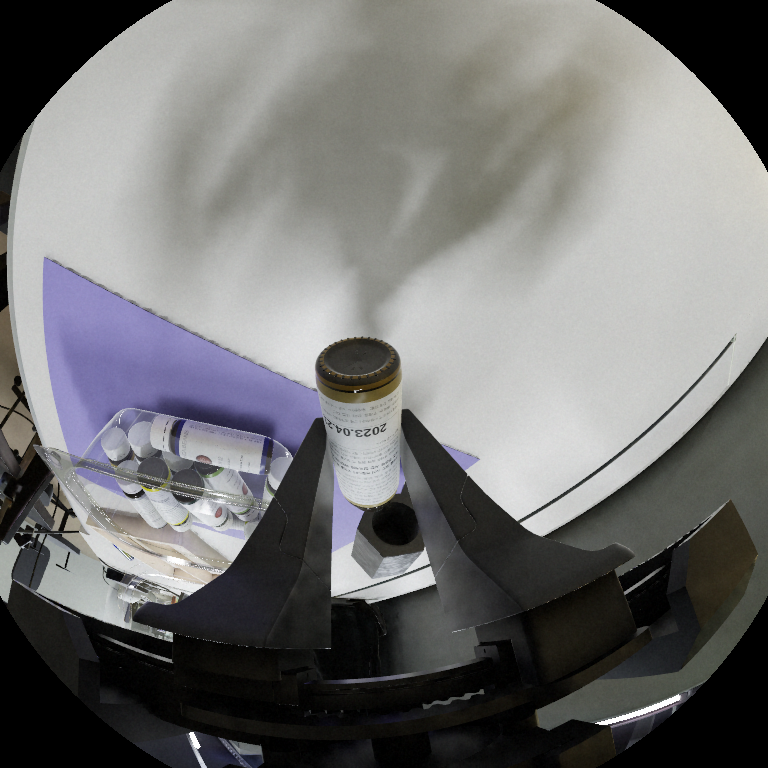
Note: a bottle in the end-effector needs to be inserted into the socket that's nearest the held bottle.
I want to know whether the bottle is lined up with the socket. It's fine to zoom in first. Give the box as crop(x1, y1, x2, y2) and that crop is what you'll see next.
crop(220, 380, 510, 670)
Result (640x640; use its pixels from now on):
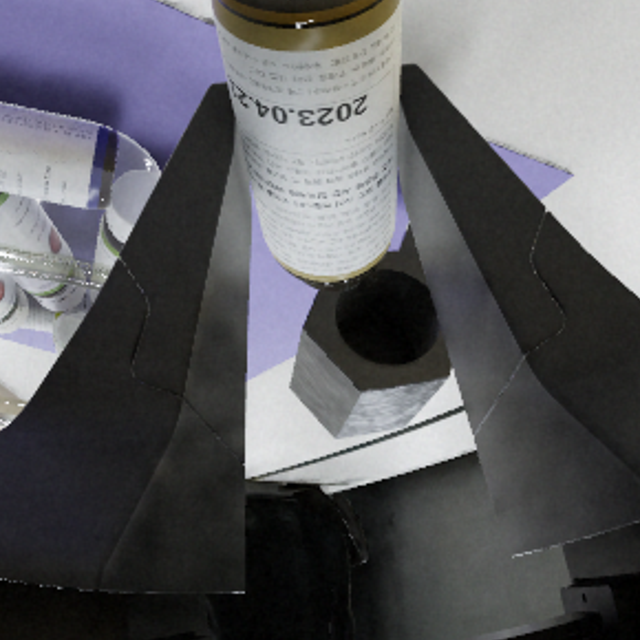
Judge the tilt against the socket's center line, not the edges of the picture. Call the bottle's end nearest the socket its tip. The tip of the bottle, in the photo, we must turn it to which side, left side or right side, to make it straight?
left
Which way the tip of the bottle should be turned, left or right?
It should be turned to the left.
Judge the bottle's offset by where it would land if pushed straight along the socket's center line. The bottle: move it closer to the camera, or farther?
Farther
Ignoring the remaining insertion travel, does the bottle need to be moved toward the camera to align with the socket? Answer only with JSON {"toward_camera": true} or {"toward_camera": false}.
{"toward_camera": false}
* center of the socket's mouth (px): (389, 316)
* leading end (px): (332, 255)
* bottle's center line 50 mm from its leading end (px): (312, 68)
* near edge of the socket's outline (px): (373, 362)
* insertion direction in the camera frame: [-0.15, 0.75, 0.64]
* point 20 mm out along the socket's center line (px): (406, 279)
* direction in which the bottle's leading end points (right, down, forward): [0.02, 0.78, 0.62]
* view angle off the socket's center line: 26°
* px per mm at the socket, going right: 4.2
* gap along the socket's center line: 0.0325 m
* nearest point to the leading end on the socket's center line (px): (419, 252)
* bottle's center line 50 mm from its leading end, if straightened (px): (376, 79)
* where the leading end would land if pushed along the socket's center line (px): (315, 319)
